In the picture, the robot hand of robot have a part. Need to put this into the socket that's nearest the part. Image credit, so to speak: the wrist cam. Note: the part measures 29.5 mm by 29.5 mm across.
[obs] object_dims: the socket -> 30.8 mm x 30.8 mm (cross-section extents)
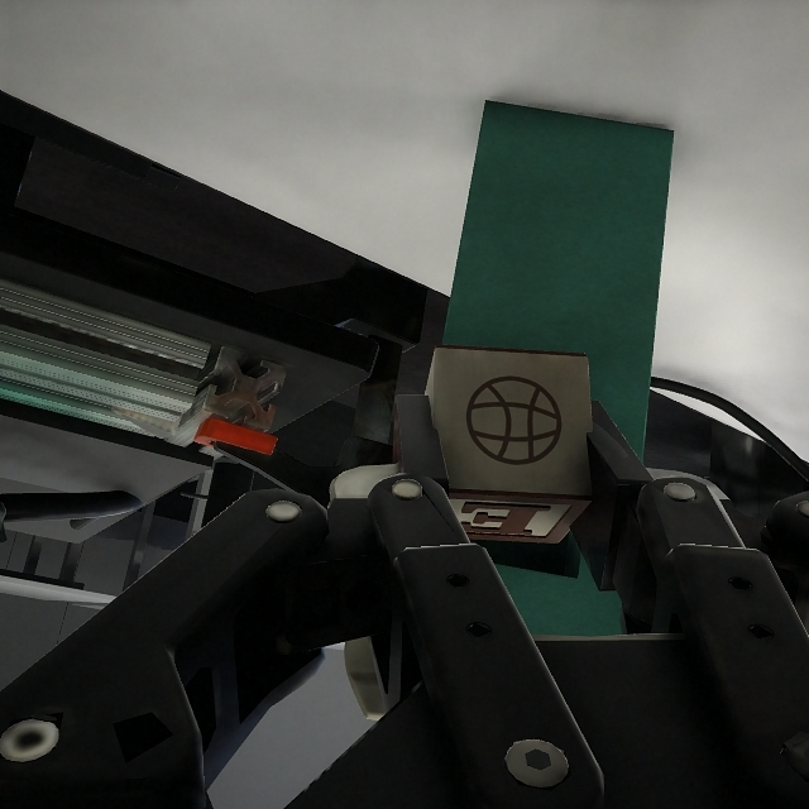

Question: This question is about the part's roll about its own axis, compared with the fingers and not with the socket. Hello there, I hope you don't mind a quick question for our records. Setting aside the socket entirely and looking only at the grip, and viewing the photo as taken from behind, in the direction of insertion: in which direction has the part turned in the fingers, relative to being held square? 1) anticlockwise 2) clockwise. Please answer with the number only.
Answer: 2

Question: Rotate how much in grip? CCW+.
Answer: +3°

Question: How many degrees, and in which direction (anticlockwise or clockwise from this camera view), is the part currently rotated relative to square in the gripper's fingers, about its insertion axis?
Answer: 3°, clockwise

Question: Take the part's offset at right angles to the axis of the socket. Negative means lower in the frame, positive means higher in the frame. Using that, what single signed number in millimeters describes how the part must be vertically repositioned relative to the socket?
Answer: -3.1 mm

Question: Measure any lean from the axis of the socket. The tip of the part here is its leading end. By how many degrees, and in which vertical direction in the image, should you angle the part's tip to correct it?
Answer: 6° up

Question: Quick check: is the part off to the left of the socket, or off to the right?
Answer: It's off to the left.

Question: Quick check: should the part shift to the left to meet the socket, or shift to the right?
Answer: It should shift to the right.

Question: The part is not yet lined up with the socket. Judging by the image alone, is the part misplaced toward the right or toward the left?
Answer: Toward the left

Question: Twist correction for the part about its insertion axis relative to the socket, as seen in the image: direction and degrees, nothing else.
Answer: clockwise 8°

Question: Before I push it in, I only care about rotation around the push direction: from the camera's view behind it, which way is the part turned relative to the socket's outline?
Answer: Counterclockwise

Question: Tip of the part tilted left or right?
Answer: Left
